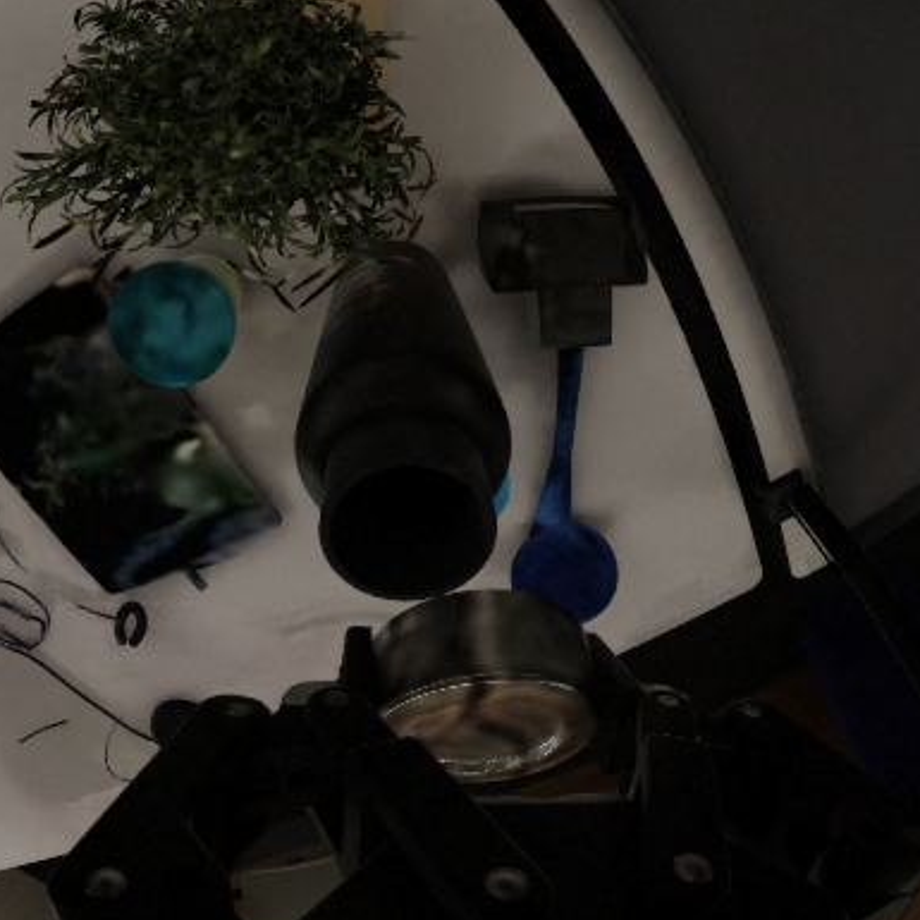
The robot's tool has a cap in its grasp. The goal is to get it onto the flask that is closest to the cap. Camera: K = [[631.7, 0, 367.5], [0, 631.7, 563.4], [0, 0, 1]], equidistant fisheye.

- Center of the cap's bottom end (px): (478, 657)
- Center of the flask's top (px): (408, 535)
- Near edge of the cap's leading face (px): (474, 587)
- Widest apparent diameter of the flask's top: 180 px
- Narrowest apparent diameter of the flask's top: 145 px
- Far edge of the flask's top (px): (418, 602)
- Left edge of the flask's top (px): (319, 546)
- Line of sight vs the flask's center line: 36 degrees
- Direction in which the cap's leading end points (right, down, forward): [0.02, -0.74, 0.67]
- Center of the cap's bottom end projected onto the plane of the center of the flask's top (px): (467, 586)
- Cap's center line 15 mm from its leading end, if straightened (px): (484, 703)
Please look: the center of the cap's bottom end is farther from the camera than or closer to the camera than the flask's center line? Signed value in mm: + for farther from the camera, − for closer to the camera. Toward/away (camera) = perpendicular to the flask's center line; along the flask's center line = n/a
21
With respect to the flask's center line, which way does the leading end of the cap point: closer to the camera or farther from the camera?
Closer
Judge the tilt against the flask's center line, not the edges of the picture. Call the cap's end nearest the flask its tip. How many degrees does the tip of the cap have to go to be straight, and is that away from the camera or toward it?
9°, away from the camera
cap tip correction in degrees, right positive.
-2
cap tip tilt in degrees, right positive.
2
